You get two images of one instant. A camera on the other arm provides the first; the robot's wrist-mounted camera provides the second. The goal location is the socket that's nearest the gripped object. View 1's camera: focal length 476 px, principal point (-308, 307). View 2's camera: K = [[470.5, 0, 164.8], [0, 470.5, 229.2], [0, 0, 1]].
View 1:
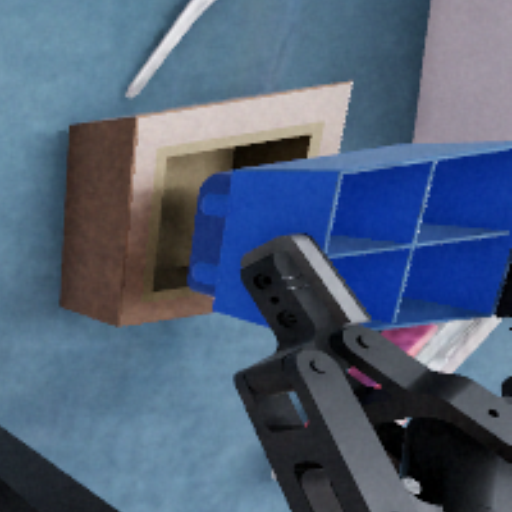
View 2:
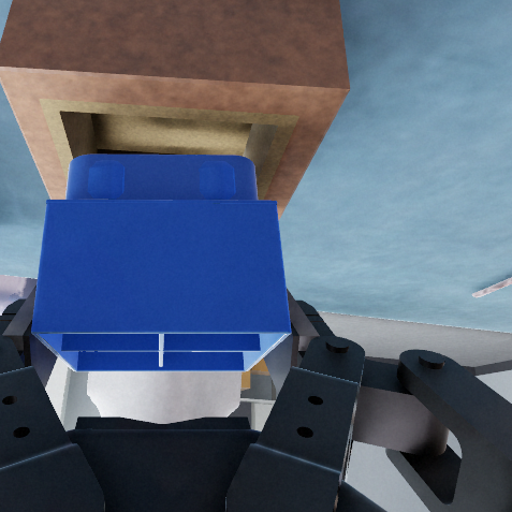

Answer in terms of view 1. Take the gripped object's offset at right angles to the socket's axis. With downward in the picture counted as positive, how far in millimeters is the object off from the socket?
+3.9 mm
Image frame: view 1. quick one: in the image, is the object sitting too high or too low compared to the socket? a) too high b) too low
b
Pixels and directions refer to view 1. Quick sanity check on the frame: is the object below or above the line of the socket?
Below
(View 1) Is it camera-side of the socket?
No.
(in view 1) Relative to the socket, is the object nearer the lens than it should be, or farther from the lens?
Farther
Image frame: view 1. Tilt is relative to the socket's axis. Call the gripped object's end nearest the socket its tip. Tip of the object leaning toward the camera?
No
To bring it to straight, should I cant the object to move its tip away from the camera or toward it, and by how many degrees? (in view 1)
Tip toward the camera, 4°
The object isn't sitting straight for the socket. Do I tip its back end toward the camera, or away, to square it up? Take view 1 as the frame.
Away
